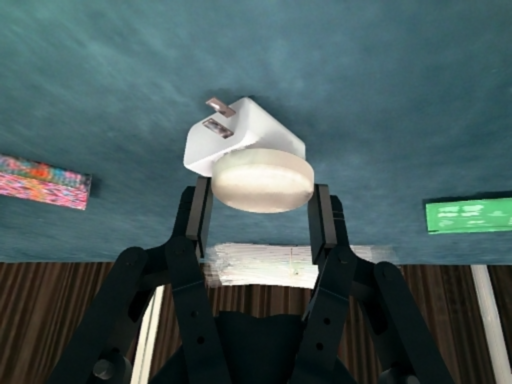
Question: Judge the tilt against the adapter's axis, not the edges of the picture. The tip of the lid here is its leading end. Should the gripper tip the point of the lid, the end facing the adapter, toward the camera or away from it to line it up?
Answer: Toward the camera
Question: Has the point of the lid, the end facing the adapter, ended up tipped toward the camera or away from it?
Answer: Away from it
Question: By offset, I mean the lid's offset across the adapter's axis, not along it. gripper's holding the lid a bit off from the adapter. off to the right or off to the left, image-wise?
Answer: to the right
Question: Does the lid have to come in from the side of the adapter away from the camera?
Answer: No
